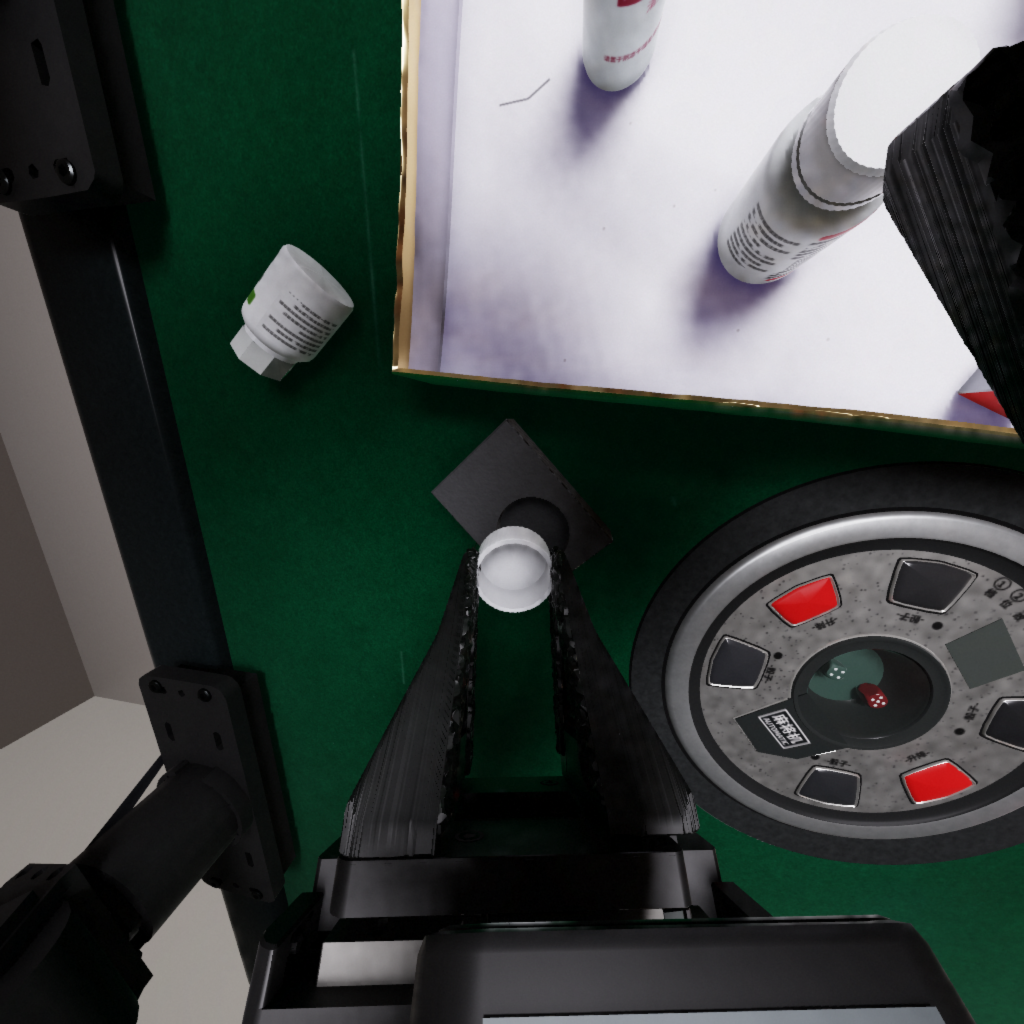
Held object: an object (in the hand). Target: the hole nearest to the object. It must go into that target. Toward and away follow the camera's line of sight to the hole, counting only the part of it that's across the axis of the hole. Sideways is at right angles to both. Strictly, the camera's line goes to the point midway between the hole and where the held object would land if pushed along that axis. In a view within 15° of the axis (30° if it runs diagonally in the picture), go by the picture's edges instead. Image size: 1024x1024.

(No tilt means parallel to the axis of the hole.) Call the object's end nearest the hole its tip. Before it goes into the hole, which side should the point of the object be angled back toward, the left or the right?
It should be angled back toward the right.
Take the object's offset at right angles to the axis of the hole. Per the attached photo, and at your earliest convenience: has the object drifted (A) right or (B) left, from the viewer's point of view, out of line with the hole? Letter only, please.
B
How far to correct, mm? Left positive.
-2.8 mm
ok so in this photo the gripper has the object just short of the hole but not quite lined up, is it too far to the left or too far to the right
too far to the left
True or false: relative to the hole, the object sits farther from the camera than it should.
True
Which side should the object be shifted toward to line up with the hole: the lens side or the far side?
the lens side
